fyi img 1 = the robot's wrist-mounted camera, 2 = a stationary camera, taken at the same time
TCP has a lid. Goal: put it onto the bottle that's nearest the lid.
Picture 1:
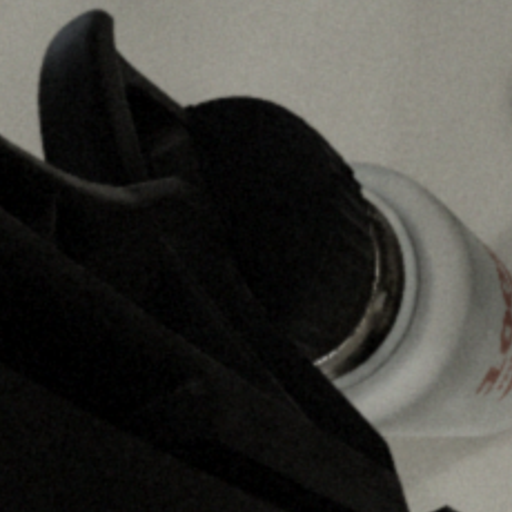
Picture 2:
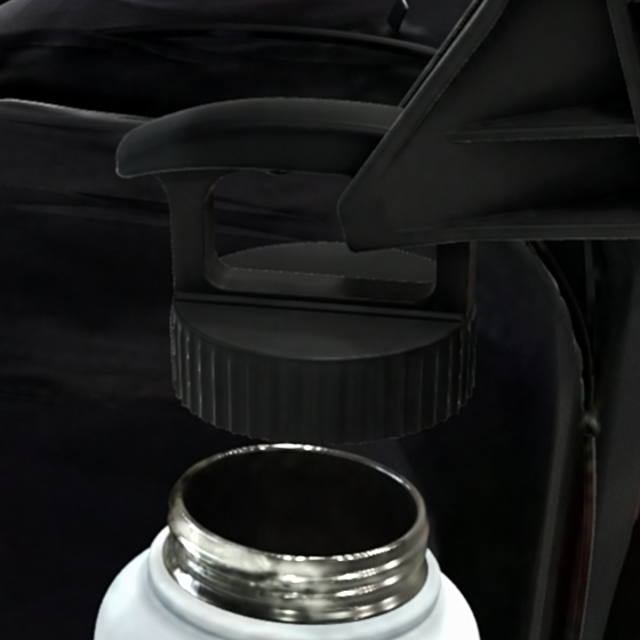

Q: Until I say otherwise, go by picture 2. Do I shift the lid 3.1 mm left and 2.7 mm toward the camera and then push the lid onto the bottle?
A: Not yet. Swing the lid's rear end 4° right, pivoting on its leading end. Then make that move, and push it straight on.
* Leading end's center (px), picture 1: [247, 253]
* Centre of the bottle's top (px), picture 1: [284, 272]
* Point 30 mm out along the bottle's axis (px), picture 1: [230, 249]
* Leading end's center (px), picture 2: [323, 383]
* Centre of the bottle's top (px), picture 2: [300, 499]
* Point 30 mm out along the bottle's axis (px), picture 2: [310, 382]
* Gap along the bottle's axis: 28.6 mm
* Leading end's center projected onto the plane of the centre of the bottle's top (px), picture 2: [314, 495]
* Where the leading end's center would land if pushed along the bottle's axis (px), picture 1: [297, 275]
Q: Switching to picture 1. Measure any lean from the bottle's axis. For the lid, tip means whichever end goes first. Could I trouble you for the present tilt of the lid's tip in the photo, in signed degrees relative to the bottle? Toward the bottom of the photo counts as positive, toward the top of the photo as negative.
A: +4°
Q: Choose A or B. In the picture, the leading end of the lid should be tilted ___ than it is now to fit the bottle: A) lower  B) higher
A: B
